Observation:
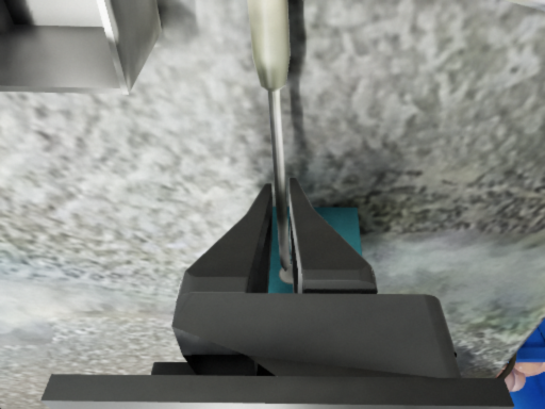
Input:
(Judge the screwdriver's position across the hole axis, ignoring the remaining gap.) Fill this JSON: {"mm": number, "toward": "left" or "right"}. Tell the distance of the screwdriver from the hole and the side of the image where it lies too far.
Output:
{"mm": 2.3, "toward": "left"}
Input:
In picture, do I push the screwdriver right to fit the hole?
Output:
Yes
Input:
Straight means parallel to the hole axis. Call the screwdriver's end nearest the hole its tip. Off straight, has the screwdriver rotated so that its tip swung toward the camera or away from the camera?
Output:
Toward the camera
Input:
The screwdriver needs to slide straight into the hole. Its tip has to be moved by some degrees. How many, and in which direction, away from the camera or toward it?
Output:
15 degrees, away from the camera.
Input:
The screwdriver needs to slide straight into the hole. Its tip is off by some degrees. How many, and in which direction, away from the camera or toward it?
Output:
15 degrees, toward the camera.
